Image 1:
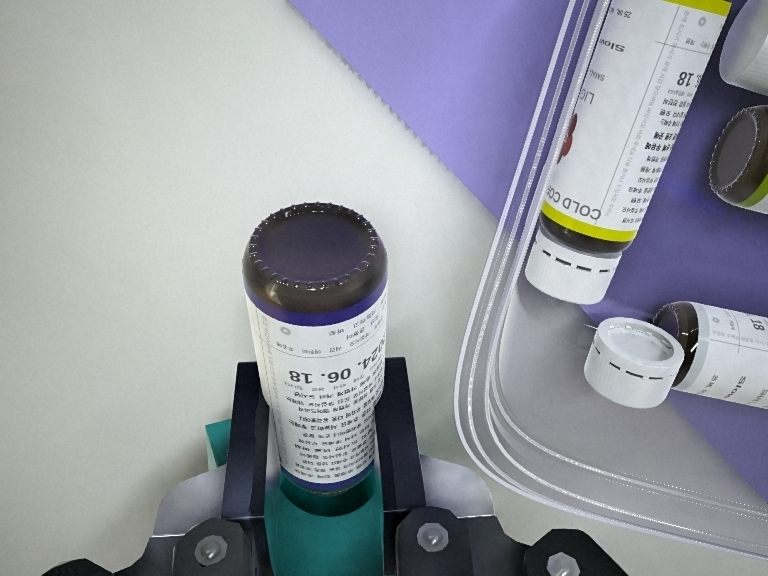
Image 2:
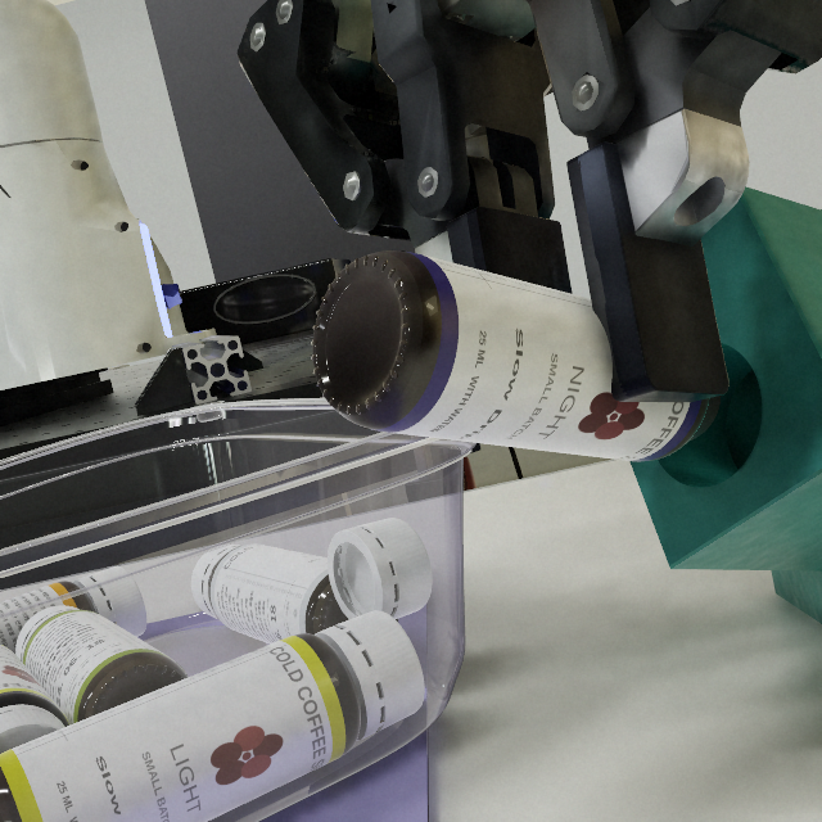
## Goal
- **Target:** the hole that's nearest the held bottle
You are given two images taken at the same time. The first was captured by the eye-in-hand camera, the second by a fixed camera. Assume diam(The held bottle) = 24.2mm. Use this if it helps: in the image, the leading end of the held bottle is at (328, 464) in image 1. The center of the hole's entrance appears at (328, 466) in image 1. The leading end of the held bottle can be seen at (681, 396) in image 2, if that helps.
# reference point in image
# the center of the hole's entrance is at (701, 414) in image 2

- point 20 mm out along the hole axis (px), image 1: (336, 420)
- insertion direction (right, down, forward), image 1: [-0.14, 0.69, 0.71]
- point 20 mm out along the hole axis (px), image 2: (618, 403)
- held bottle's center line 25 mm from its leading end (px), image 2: (585, 377)
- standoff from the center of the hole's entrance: 5 mm
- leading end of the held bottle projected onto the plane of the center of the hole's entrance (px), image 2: (702, 399)
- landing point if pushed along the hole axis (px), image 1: (326, 476)

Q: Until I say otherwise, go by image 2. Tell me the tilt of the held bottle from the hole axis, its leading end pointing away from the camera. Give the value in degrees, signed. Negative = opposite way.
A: 7

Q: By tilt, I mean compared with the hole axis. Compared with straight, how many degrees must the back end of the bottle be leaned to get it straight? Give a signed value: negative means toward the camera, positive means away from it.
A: +7°

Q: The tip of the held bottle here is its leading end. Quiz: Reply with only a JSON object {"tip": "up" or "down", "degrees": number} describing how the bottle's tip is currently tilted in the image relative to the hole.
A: {"tip": "down", "degrees": 2}

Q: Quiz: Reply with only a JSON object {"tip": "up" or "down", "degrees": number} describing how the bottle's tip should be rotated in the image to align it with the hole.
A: {"tip": "up", "degrees": 2}

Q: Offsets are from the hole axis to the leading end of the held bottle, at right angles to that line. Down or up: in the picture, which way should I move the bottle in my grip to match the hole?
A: down

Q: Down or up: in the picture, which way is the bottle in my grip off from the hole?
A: up
